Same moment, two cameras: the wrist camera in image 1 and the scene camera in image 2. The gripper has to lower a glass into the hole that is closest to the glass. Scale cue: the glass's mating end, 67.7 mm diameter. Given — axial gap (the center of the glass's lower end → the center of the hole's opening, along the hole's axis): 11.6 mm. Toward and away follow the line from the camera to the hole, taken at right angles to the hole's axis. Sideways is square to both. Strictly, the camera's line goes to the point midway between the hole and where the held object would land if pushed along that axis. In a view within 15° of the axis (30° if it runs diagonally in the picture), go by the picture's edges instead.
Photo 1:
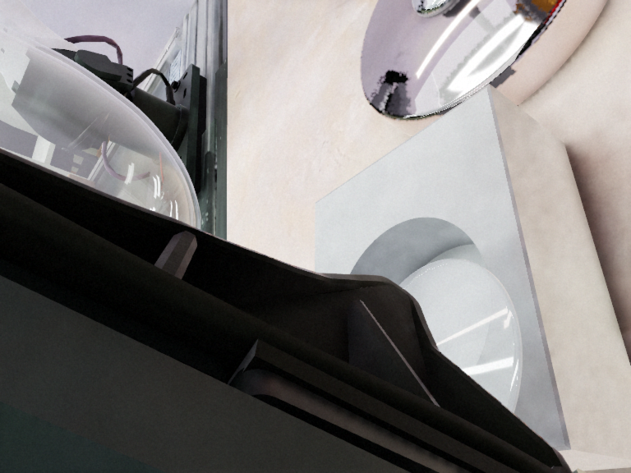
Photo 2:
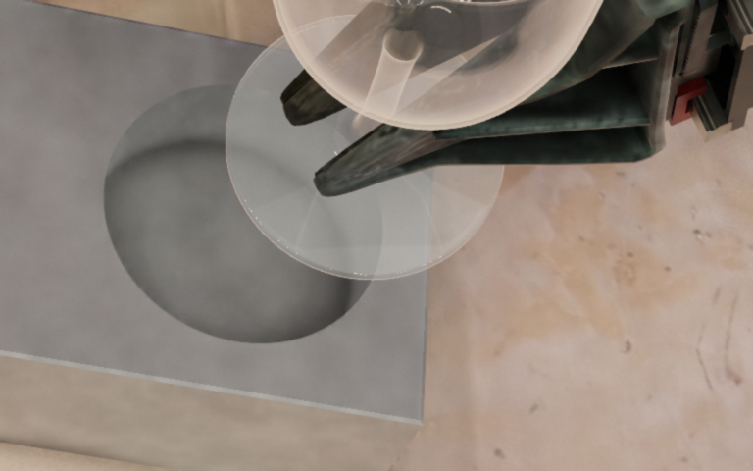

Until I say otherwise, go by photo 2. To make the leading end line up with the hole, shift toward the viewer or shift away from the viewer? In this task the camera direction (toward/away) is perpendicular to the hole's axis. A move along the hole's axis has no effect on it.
toward
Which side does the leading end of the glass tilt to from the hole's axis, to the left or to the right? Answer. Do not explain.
right
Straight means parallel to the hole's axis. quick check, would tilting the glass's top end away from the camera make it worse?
no
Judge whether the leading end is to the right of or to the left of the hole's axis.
right
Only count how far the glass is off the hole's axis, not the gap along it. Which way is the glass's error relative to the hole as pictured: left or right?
Right
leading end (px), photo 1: (425, 374)
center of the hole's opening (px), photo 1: (401, 314)
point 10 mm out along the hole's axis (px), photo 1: (380, 306)
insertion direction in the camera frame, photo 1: [0.78, 0.31, 0.54]
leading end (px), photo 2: (364, 147)
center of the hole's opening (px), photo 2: (244, 211)
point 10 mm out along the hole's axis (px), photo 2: (255, 192)
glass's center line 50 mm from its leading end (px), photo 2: (394, 69)
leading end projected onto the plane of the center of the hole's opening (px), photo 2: (351, 169)
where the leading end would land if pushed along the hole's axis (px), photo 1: (451, 381)
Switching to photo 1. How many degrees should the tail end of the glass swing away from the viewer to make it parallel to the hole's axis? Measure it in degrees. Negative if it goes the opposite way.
-11
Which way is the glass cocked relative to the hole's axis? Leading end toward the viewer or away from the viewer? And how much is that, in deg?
toward, 11°
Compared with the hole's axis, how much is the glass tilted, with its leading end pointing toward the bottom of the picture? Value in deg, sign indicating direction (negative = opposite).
4
